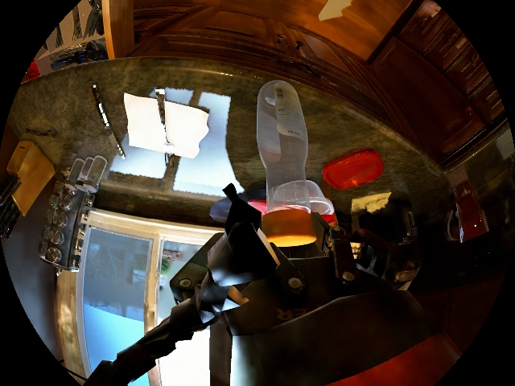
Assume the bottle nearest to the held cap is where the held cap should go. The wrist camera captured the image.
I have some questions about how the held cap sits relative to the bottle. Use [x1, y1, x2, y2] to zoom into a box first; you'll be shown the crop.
[240, 170, 340, 270]
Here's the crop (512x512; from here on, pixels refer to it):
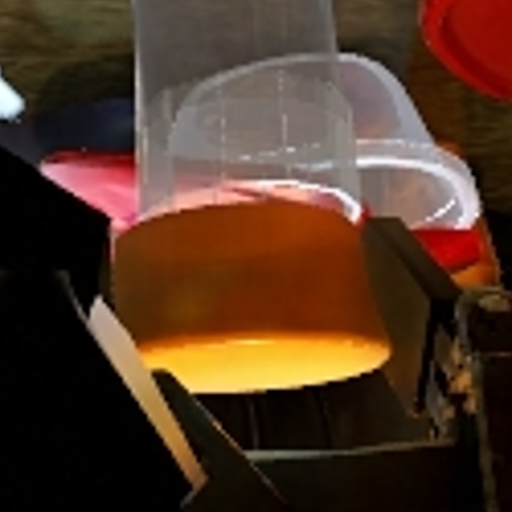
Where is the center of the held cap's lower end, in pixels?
(236, 243)
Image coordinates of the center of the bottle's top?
(250, 222)
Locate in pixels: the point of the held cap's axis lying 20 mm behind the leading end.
(242, 351)
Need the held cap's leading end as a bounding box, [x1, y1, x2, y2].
[113, 200, 358, 277]
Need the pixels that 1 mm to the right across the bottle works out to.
5.5
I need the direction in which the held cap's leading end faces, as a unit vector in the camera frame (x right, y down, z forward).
[0.00, -0.90, 0.43]
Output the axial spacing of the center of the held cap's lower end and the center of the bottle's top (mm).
2.9 mm
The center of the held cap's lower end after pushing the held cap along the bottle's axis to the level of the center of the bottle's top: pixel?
(235, 228)
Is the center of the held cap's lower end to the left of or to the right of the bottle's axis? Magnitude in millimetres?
Left, 2.7 mm
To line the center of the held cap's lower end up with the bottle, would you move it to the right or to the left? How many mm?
Right, 2.7 mm
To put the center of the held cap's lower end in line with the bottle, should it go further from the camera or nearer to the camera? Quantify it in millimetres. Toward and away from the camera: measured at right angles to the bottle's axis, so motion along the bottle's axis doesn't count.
Hard to tell from this view: somewhere between 9.0 mm nearer and 1.0 mm further. I'd look again from closer, or from another side.
